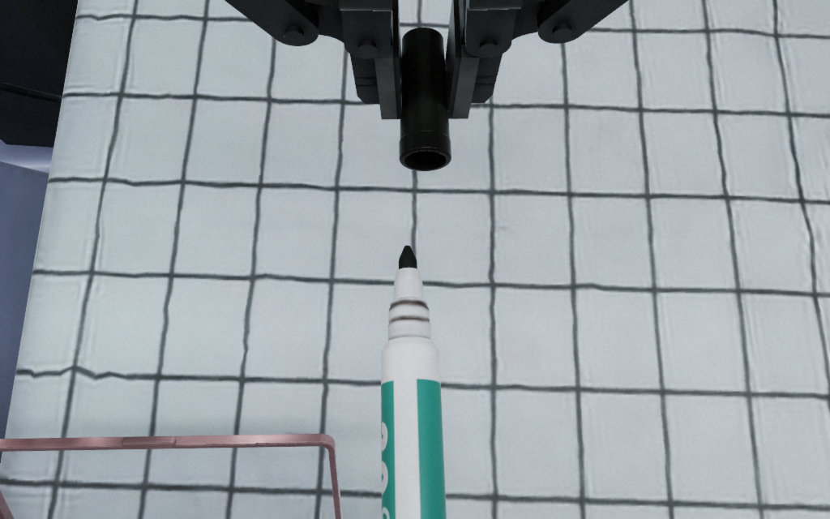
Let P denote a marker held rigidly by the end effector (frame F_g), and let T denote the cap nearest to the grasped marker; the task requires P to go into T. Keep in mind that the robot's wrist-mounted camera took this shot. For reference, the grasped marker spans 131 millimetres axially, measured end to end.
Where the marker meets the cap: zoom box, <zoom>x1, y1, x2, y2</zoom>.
<zoom>290, 110, 540, 360</zoom>
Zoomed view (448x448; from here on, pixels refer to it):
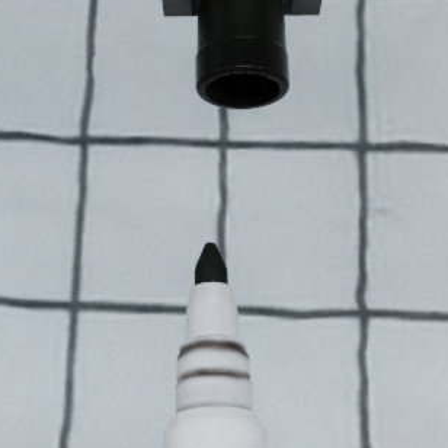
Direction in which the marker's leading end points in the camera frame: [-0.03, -0.93, 0.37]
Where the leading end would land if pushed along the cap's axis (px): (208, 86)
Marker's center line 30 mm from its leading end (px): (214, 422)
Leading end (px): (210, 243)

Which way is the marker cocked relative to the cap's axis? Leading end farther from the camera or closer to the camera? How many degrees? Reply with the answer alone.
Farther, 4°

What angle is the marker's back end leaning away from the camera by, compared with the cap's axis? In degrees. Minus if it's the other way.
-4

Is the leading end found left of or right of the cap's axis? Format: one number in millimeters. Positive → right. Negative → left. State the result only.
-6

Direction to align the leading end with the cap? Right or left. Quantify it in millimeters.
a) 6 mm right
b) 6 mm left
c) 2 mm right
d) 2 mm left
a
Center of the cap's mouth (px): (242, 90)

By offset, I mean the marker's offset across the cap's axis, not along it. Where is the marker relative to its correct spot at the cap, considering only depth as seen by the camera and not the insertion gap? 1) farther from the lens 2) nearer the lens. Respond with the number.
2

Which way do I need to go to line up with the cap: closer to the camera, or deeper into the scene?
Deeper into the scene.
